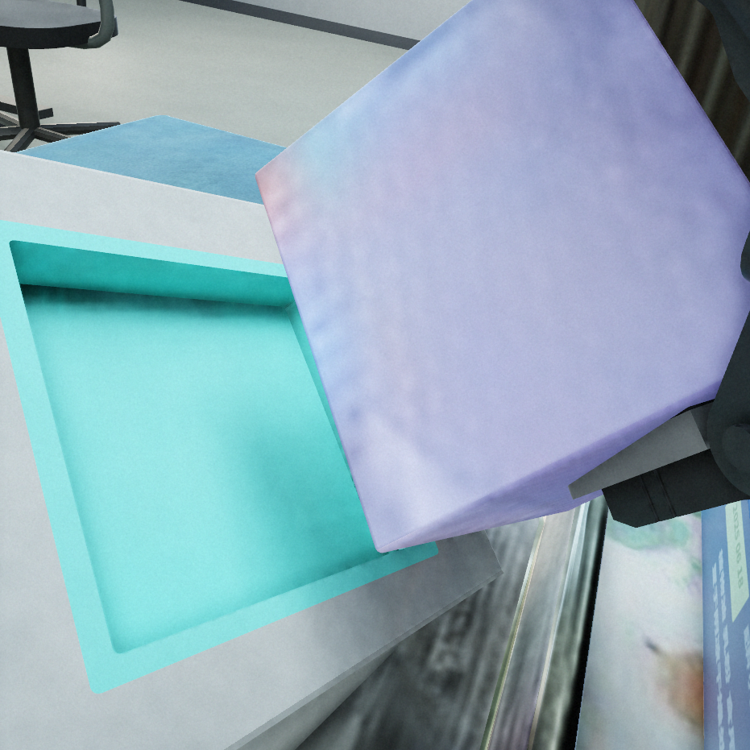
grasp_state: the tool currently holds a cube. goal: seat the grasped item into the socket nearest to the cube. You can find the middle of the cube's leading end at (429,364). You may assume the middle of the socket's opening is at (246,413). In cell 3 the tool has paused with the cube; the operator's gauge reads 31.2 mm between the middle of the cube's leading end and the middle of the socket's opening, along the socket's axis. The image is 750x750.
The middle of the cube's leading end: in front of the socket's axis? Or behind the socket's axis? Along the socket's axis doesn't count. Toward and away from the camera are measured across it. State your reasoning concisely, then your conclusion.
Leading end at (429,364), socket at (246,413)
Gap along the axis ≈ 31.2 mm
Pushed straight in, it lands at (328,431)
Its miss has a component of 55.5 px away from the viewer
Scale that way ≈ 3.52 px/mm
Offset = 55.5 / 3.52 = 15.8 mm
=> Behind
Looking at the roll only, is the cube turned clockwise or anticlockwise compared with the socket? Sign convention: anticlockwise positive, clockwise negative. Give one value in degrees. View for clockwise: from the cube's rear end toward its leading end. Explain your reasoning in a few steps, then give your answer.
Across its leading end, its midline runs from (373,220) to (497,537)
Matched to the socket, that would run from (366,218) to (503,535)
So it's rolled about 4° clockwise
=> -4
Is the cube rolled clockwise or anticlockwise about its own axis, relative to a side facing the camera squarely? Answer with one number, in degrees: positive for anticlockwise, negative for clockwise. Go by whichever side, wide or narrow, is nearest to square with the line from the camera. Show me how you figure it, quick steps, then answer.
Across its leading end, its midline runs from (373,220) to (497,537)
Square to the camera, that would run from (340,214) to (520,517)
So it's rolled about 19° clockwise
=> -19
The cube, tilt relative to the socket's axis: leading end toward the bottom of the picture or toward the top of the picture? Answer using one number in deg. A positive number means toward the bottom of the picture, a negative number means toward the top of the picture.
-2
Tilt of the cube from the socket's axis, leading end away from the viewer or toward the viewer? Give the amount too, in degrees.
Toward, 4°
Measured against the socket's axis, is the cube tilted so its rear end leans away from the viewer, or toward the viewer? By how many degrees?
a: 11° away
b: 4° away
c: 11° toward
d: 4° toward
b
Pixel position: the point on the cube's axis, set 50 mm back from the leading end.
(641,236)
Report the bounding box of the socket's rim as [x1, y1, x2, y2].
[7, 240, 422, 680]
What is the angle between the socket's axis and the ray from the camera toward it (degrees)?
44°
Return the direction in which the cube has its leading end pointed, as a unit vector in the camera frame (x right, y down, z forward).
[-0.81, 0.50, 0.31]
